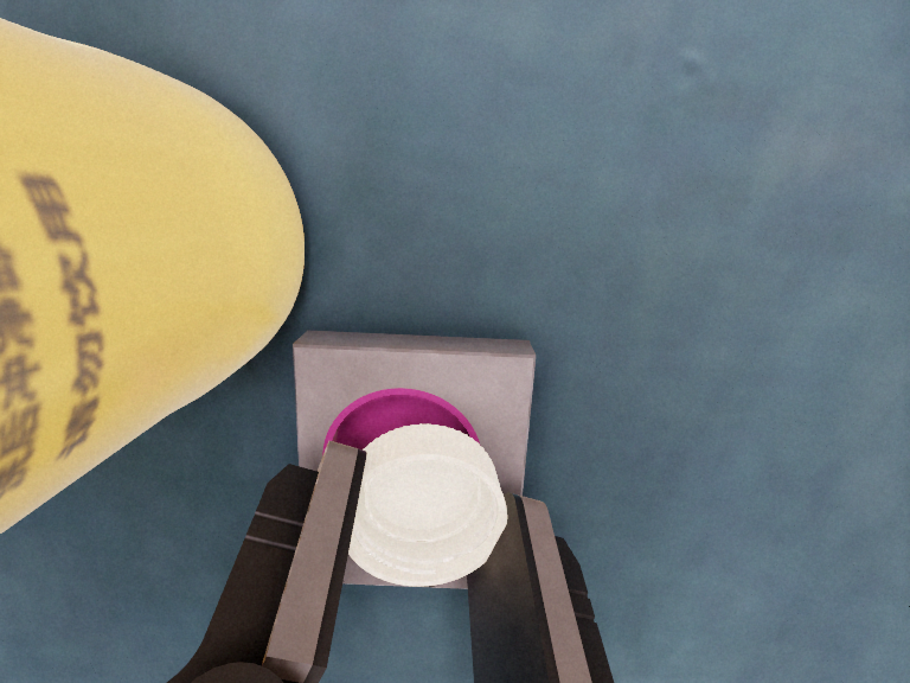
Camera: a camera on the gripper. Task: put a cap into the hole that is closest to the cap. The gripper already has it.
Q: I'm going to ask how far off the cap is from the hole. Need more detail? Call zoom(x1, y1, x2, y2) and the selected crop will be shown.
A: zoom(260, 320, 590, 650)
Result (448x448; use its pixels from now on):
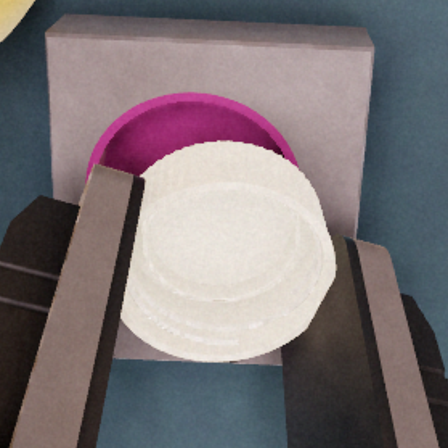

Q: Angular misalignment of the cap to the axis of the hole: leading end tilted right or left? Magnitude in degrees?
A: 6° left

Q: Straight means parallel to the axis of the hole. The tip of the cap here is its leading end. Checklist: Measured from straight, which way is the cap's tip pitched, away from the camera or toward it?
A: The tip is pitched 5° toward the camera.

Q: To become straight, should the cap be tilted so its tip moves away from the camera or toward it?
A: It should be tilted so its tip moves away from the camera.

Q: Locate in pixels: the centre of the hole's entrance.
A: (193, 193)

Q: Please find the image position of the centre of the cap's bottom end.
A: (221, 223)

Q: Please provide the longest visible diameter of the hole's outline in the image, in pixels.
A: 198

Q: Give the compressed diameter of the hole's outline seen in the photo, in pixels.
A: 175

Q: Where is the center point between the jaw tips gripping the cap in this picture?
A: (218, 288)

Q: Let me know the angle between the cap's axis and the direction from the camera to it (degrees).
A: 39

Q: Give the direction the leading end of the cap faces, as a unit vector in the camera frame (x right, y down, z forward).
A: [-0.08, -0.39, 0.92]

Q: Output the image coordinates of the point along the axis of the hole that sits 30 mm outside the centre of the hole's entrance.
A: (165, 333)

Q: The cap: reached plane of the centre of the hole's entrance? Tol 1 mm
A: no

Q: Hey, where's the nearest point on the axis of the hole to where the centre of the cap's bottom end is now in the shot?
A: (188, 219)

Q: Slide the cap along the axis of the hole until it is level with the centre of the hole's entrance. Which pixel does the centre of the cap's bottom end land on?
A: (224, 197)
